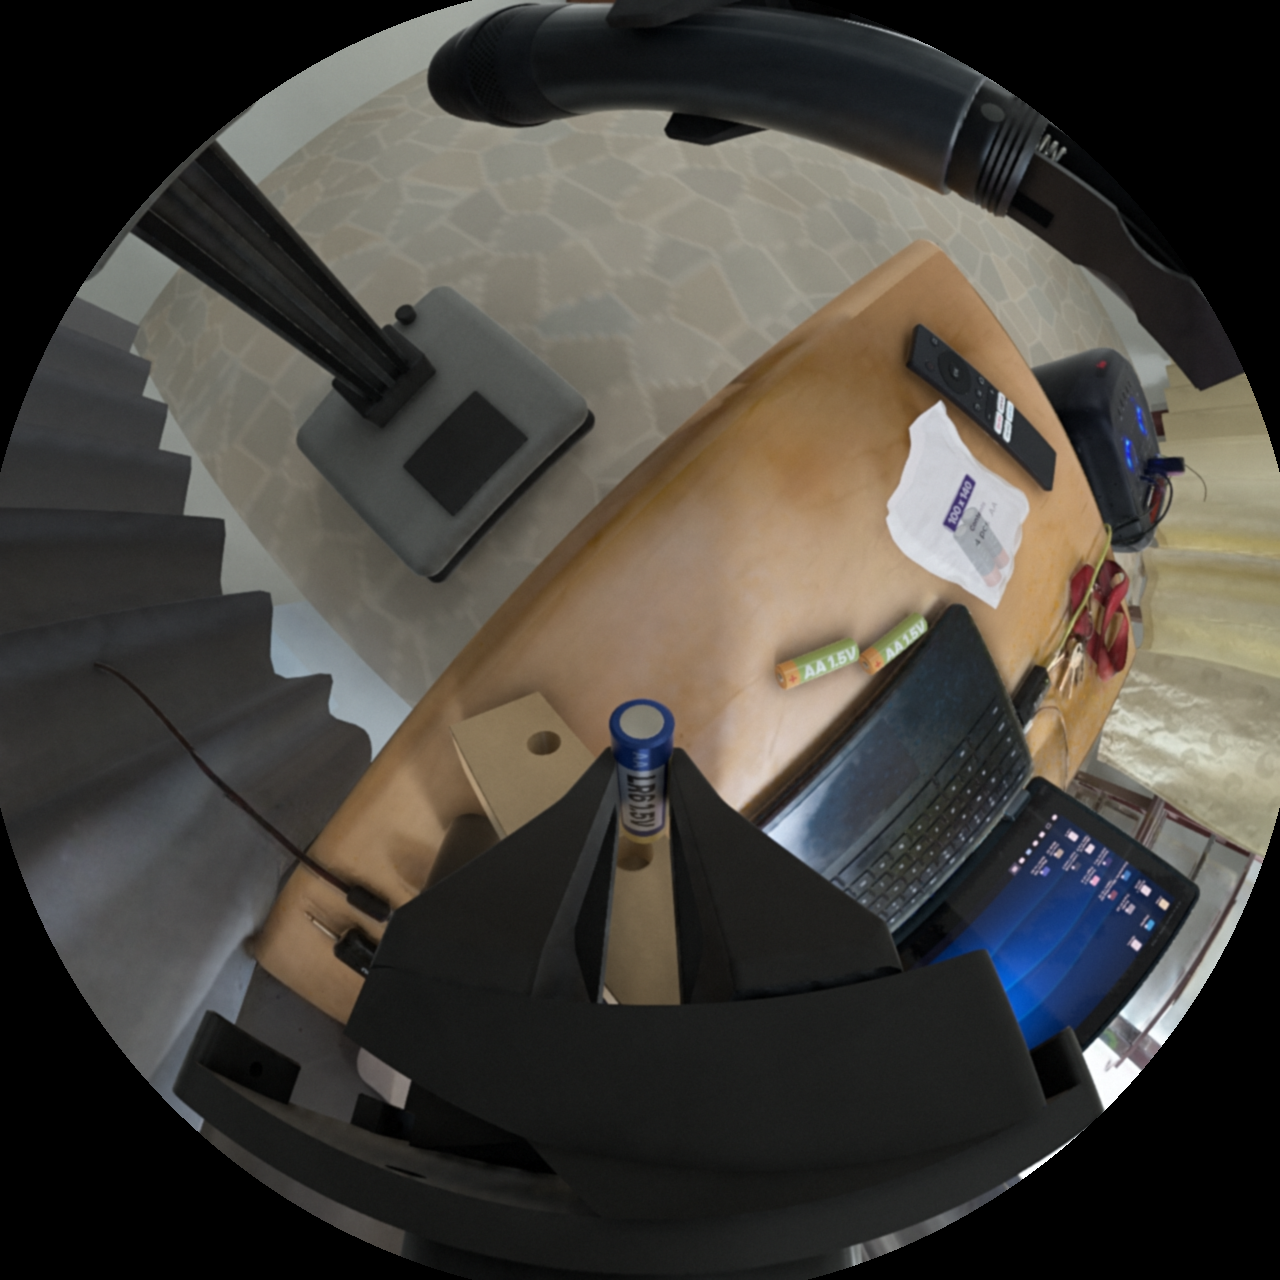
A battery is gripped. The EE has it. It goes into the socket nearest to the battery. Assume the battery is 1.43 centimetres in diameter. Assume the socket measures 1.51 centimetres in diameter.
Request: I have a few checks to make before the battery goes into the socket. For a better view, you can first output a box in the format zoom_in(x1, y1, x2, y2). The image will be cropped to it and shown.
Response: zoom_in(520, 670, 820, 970)
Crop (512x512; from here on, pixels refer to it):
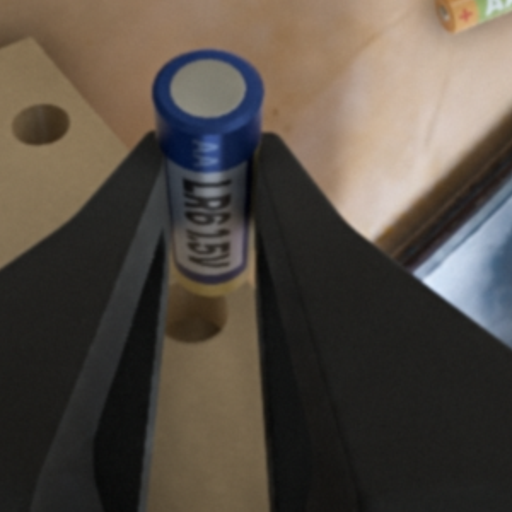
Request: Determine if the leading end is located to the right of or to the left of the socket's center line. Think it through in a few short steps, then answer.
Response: Leading end at [211, 262], socket at [191, 310]
Gap along the axis ≈ 19.9 mm
Pushed straight in, it lands at [211, 319]
Its miss has a component of 20.4 px to the right
Scale that way ≈ 5.07 px/mm
Offset = 20.4 / 5.07 = 4.0 mm
So: right
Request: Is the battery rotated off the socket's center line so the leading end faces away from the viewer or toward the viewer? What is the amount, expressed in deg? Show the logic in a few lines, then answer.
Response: If it were straight, the battery would be seen about 35° from end-on
It's seen about 26° from end-on
Its tail end leans 35 - 26 = 9° toward the viewer, so its leading end points away from the viewer
So: away, 9°
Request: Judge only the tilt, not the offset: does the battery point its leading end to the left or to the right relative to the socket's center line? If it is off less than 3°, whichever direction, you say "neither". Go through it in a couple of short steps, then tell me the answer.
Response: Leading end at [211, 262]
50 mm back along its center line: [207, 88]
If it were straight, that would be at [211, 47]
The difference has a component of 5.4 px to the left
At about 7.63 px/mm, that's 5.4 / 7.63 = 0.7 mm
Its tail end leans asin(0.7 / 50) = 1° that way, so its leading end points to the right
So: neither
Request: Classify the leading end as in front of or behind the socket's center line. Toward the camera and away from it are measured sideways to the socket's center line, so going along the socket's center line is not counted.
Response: in front
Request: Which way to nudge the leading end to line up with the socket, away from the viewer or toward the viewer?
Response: away
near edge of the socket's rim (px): [191, 343]
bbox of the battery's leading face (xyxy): [171, 228, 251, 298]
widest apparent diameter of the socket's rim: 76 px
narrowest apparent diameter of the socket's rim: 62 px
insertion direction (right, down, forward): [0.01, 0.85, 0.53]
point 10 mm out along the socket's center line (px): [190, 283]
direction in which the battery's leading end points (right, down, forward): [0.02, 0.76, 0.65]
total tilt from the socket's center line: 9°
